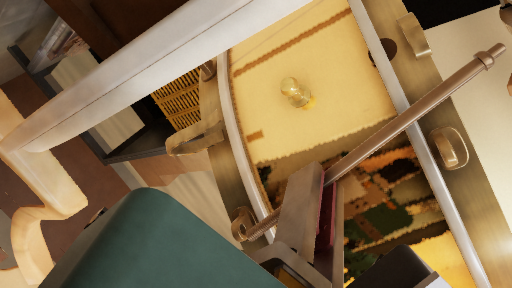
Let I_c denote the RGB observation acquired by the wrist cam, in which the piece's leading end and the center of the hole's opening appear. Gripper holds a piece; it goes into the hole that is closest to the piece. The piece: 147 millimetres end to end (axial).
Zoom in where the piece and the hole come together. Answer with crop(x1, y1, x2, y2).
crop(200, 160, 300, 260)
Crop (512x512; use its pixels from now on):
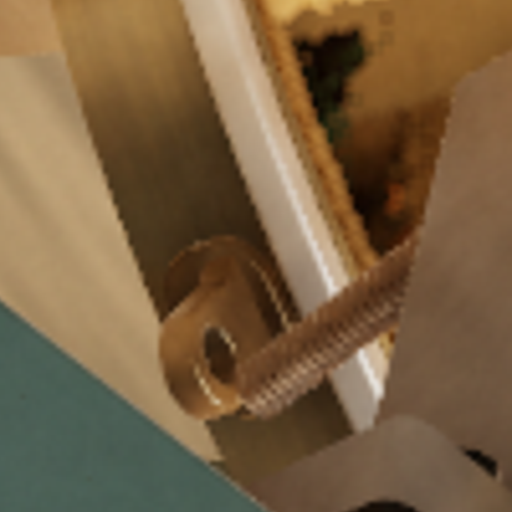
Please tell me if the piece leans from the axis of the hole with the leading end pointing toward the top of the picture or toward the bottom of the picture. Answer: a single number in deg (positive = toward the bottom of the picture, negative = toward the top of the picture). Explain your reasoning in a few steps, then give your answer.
Leading end at (249, 396)
10 mm back along its center line: (317, 345)
If it were straight, that would be at (330, 367)
The difference has a component of 25.0 px toward the top of the picture
At about 9.88 px/mm, that's 25.0 / 9.88 = 2.5 mm
Its tail end leans asin(2.5 / 10) = 14° that way, so its leading end points toward the bottom of the picture
Final answer: 14
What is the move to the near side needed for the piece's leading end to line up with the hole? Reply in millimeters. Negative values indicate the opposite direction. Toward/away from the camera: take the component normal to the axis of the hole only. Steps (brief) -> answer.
Leading end at (249, 396), hole at (221, 355)
Gap along the axis ≈ 6.2 mm
Pushed straight in, it lands at (200, 414)
Its miss has a component of 38.2 px to the near side
Scale that way ≈ 4.41 px/mm
Offset = 38.2 / 4.41 = 8.7 mm
Final answer: -8.7
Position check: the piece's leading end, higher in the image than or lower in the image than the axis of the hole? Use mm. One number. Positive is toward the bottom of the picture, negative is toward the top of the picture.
5.1
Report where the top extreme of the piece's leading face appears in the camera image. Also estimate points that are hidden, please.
(233, 370)
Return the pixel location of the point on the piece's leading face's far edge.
(263, 390)
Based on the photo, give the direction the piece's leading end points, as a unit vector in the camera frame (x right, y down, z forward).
[-0.72, 0.62, 0.33]
